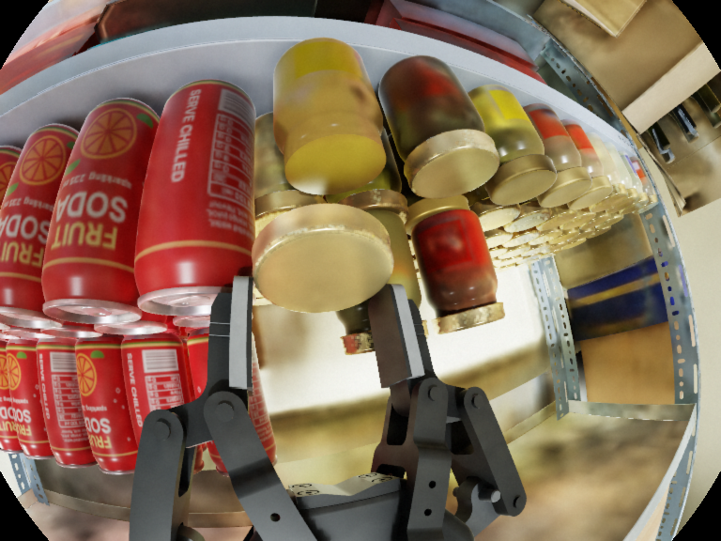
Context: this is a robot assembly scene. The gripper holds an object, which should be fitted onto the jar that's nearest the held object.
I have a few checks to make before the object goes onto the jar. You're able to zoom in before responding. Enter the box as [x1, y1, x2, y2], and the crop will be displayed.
[190, 70, 460, 340]
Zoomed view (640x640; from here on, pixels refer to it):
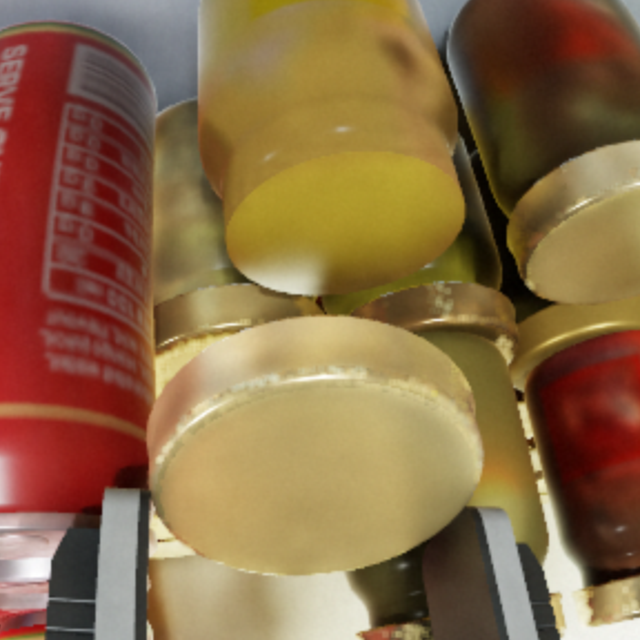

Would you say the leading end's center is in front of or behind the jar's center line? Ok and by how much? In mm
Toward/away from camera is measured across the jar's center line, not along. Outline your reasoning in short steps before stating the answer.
Leading end at (312, 441), jar at (347, 233)
Gap along the axis ≈ 37.8 mm
Pushed straight on, it lands at (284, 240)
Its miss has a component of 3.0 px toward the viewer
Scale that way ≈ 3.19 px/mm
Offset = 3.0 / 3.19 = 0.9 mm
=> in front, 0.9 mm

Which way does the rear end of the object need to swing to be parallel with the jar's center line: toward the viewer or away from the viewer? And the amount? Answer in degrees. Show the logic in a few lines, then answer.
If it were straight, the object would be seen about 72° from end-on
It's seen about 50° from end-on
Its rear end leans 72 - 50 = 22° toward the viewer, so its leading end points away from the viewer
=> away, 22°
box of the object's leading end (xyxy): [146, 312, 473, 530]
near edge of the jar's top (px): (340, 152)
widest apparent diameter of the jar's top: 242 px
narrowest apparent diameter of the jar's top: 138 px
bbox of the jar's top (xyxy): [225, 151, 464, 296]
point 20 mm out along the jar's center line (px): (365, 330)
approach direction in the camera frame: [-0.19, -0.95, 0.24]
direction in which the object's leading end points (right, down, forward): [-0.18, -0.80, 0.58]
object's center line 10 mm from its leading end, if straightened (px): (322, 503)
